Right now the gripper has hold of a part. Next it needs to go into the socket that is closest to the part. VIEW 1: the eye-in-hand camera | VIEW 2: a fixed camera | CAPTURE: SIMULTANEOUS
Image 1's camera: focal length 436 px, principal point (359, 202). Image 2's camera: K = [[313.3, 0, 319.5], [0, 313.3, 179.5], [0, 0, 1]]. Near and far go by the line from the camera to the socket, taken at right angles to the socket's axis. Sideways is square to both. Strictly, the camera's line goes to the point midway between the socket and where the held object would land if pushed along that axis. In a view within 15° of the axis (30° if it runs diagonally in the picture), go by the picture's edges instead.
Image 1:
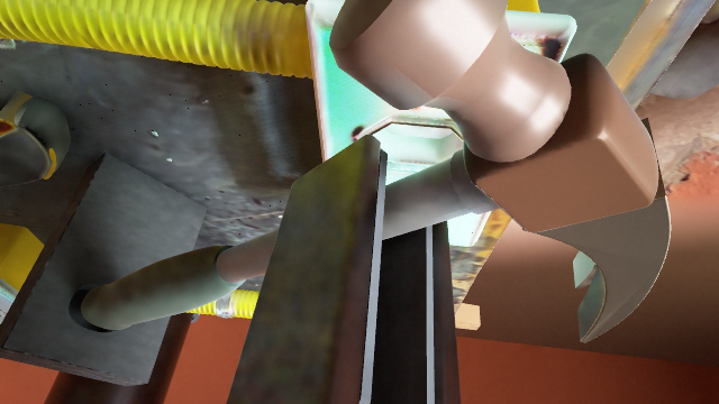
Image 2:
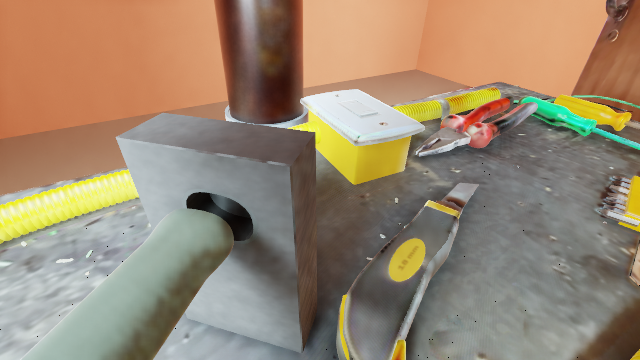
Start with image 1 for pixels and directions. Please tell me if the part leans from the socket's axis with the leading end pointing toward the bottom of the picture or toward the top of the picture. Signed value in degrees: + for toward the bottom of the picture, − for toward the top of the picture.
0

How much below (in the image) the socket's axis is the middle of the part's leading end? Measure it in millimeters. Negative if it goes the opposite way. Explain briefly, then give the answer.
Leading end at (108, 308), socket at (100, 308)
Gap along the axis ≈ 8.9 mm
Pushed straight in, it lands at (101, 311)
Its miss has a component of 3.0 px toward the bottom of the picture
Scale that way ≈ 1.94 px/mm
Offset = 3.0 / 1.94 = 1.5 mm
Answer: +1.5

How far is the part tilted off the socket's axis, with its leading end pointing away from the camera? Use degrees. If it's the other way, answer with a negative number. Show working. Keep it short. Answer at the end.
If it were straight, the part would be seen about 23° from end-on
It's seen about 17° from end-on
Its back end leans 23 - 17 = 6° nearer to the camera, so its leading end points further from the camera
Answer: +6
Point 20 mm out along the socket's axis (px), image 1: (118, 301)
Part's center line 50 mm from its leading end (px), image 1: (146, 296)
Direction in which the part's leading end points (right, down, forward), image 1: [-0.70, 0.27, 0.66]
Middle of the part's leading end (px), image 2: (203, 229)
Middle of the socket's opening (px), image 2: (219, 217)
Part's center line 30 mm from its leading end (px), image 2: (147, 294)
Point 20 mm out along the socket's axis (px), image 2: (187, 254)
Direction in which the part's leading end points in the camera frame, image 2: [0.20, -0.47, 0.86]
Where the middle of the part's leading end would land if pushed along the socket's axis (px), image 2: (216, 214)

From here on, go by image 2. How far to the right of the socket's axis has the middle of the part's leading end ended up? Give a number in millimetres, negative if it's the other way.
-1.5

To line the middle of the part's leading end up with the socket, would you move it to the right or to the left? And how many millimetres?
Right, 1.5 mm
